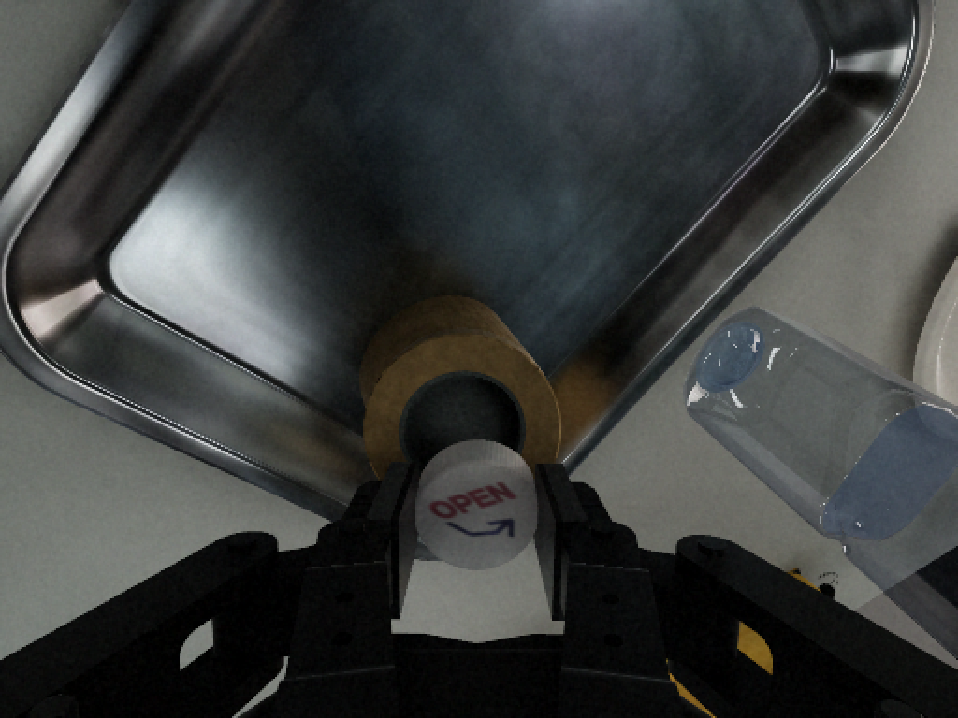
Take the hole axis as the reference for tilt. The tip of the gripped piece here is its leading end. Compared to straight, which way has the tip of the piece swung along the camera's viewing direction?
Toward the camera
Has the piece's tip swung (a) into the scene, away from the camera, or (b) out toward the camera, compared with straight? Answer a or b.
b
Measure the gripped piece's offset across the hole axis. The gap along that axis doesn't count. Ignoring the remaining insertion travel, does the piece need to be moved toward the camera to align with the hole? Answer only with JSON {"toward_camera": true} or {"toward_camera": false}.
{"toward_camera": true}
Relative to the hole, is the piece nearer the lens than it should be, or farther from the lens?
Farther
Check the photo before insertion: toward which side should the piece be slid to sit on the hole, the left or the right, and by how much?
The left, 4.1 mm
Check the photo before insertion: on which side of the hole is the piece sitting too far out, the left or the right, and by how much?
The right, 4.1 mm
